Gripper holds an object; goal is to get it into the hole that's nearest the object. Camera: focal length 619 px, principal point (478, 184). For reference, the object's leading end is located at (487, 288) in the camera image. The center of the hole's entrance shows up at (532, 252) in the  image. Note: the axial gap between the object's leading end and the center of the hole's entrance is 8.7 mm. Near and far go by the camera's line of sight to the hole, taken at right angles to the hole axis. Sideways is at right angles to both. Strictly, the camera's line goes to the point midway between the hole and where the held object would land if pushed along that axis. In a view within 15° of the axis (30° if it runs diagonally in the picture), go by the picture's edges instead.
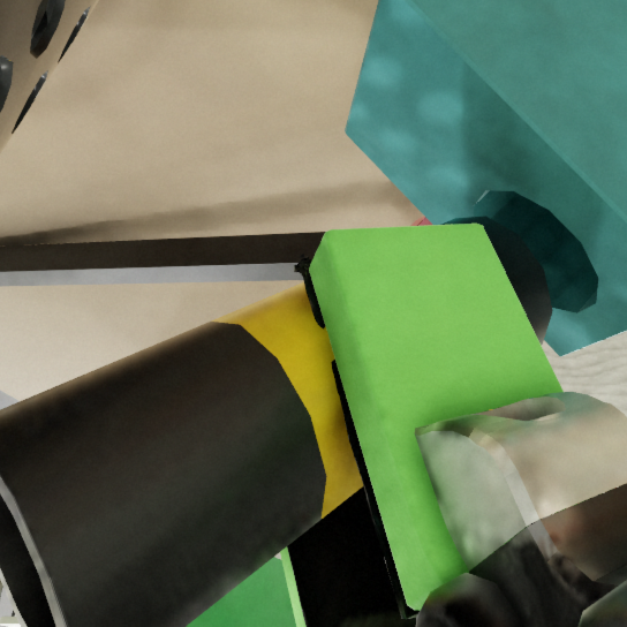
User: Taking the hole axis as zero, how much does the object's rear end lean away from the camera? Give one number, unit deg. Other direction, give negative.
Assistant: -22
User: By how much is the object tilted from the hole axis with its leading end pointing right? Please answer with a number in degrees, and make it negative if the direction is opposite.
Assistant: 10
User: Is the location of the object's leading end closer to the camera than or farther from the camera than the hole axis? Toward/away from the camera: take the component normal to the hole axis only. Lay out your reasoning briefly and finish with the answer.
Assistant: Leading end at (487, 288), hole at (532, 252)
Gap along the axis ≈ 8.7 mm
Pushed straight in, it lands at (518, 256)
Its miss has a component of 12.7 px farther from the camera
Scale that way ≈ 2.72 px/mm
Offset = 12.7 / 2.72 = 4.7 mm
So: farther
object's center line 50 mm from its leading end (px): (222, 444)
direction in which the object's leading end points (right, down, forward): [0.61, -0.23, 0.76]
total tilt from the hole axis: 25°
